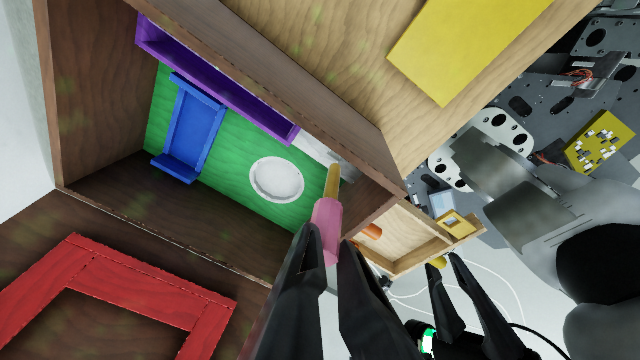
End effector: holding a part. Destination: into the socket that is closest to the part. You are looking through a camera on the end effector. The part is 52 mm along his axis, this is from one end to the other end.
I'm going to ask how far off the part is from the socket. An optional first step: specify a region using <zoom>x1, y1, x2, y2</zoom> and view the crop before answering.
<zoom>290, 120, 390, 220</zoom>
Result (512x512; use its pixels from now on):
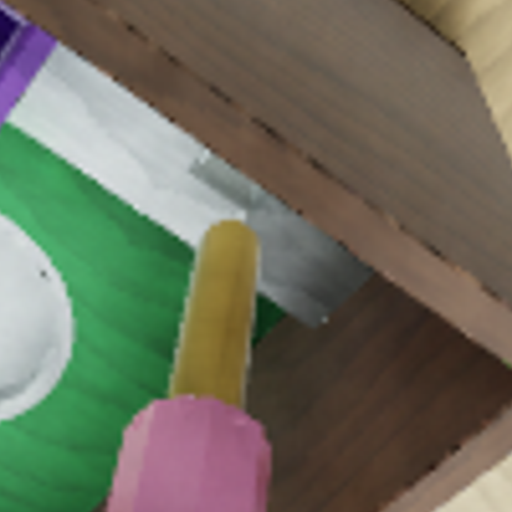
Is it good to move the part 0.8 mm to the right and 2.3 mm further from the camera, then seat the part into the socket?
Not yet. That move goes the wrong way. Tilt the part's back end 2° to the right and 8° nearer to the camera, pivoting on its leading end. Move the part 0.8 mm to the right and 2.3 mm nearer to the camera. Then guide it straight in.
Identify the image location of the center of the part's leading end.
(232, 229)
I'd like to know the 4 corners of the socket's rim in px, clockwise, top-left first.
(239, 114), (299, 158), (251, 211), (193, 170)
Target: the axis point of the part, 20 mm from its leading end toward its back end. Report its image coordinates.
(211, 364)
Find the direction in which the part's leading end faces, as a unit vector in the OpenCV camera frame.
[0.15, -0.64, 0.75]
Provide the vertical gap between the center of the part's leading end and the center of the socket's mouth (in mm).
10.8
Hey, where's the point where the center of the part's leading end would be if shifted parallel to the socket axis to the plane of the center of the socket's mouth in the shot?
(236, 183)
